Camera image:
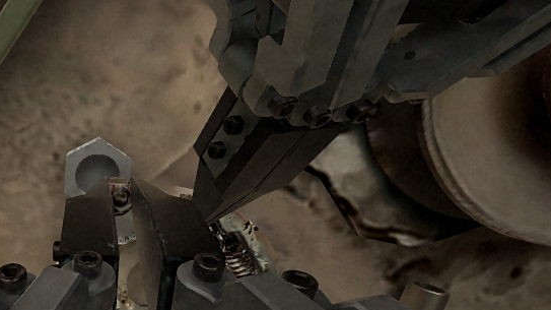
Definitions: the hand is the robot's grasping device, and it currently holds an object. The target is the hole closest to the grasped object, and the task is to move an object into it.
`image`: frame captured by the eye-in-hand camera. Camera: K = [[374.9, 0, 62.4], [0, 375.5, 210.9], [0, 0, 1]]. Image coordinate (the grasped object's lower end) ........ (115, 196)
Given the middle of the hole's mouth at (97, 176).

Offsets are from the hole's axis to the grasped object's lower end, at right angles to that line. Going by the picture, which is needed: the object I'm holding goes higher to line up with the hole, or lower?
higher

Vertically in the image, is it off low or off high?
Low

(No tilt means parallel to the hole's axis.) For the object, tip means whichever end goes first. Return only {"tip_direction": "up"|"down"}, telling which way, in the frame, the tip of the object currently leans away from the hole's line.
{"tip_direction": "down"}

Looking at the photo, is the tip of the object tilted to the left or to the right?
To the left.

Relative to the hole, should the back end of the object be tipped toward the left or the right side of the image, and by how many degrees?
Toward the left side, 4 degrees
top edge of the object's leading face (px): (115, 177)
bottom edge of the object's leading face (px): (115, 216)
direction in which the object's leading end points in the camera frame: [-0.02, -0.12, 0.99]
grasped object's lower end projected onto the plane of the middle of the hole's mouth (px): (111, 188)
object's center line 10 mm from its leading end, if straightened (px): (117, 202)
